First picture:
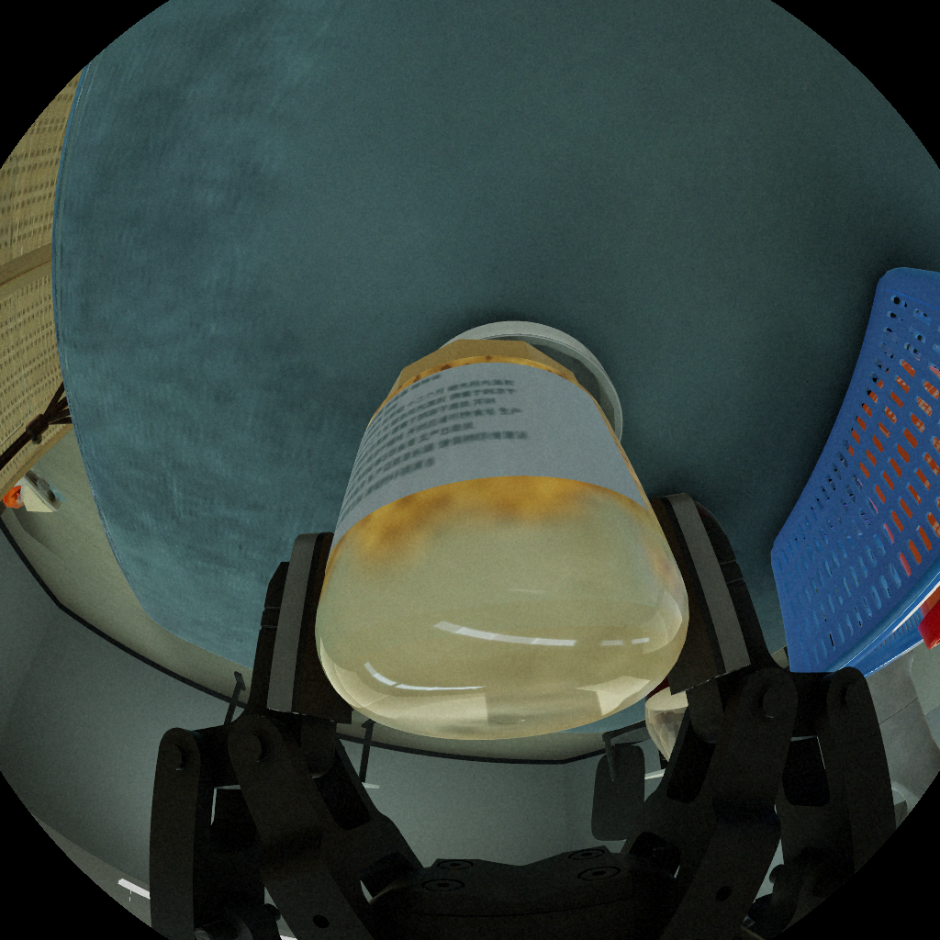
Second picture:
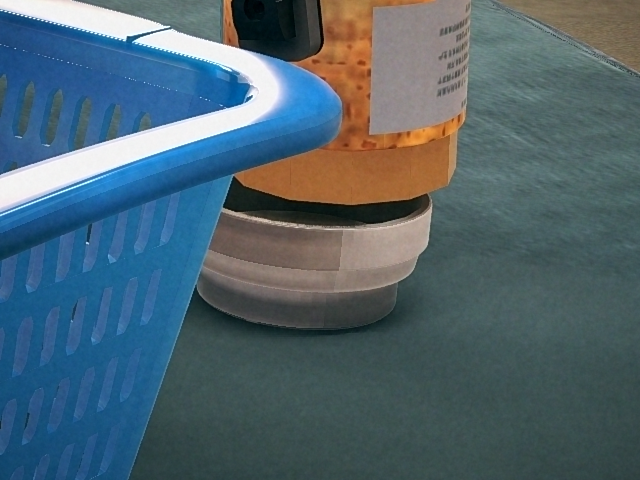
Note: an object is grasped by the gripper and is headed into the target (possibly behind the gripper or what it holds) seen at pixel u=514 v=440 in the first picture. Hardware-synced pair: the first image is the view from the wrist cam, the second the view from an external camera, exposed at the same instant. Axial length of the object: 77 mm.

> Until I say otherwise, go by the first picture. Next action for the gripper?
Swing the object's rear end 4 degrees left and 2 degrees closer to the camera, pivoting on its leading end. Move the object 9.0 mm right and 5.4 mm farther from the camera. Then push it straight in.

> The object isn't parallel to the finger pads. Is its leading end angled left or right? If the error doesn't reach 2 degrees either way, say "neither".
neither
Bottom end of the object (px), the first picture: (484, 438)
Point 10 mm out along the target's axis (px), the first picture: (516, 460)
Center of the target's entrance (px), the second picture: (305, 188)
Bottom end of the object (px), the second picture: (341, 167)
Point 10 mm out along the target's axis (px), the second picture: (308, 153)
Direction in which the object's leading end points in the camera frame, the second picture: [-0.02, 0.94, 0.34]
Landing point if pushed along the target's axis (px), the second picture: (339, 187)
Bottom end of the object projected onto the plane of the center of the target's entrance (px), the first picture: (485, 427)

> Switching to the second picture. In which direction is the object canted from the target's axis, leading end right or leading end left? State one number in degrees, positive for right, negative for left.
4

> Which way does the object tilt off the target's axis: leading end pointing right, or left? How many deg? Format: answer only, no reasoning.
4 degrees right
